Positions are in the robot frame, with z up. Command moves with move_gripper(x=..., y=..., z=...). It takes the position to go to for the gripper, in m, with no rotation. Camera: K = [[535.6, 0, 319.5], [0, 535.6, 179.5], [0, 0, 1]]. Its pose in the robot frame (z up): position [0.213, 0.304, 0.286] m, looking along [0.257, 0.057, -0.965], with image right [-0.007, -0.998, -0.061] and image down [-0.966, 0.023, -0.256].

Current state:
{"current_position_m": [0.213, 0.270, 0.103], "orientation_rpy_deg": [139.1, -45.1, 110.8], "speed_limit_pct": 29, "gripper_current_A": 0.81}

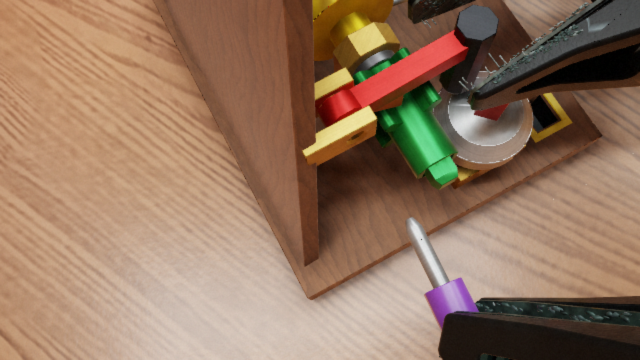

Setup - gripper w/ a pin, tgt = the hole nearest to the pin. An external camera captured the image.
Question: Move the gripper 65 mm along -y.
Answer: move_gripper(x=0.213, y=0.205, z=0.103)

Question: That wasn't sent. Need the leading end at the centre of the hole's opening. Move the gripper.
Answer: move_gripper(x=0.242, y=0.287, z=0.108)
